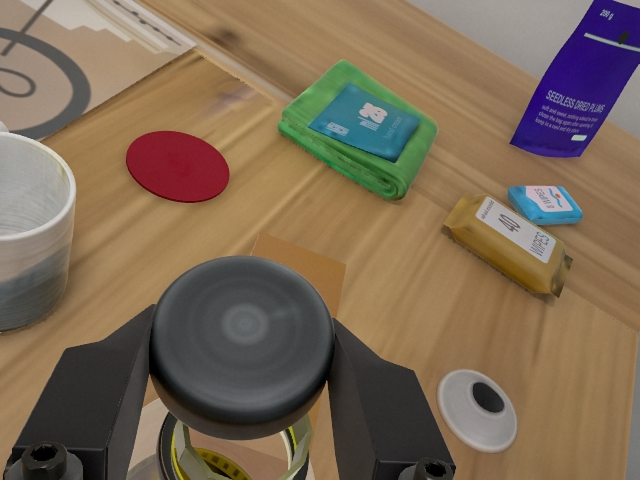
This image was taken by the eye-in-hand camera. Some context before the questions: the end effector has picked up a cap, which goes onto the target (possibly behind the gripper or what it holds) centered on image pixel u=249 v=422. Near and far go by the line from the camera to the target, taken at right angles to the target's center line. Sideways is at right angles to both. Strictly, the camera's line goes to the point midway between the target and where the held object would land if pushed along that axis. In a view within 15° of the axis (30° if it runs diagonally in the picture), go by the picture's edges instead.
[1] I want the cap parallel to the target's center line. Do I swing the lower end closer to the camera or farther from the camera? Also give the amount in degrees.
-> 9° closer
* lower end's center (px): (241, 353)
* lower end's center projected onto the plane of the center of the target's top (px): (214, 409)
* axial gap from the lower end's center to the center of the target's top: 27 mm
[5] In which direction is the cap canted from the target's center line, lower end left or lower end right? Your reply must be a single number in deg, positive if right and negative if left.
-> 8
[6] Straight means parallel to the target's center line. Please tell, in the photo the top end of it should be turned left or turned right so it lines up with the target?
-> right
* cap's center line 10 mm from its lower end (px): (244, 331)
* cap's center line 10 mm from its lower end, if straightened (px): (252, 328)
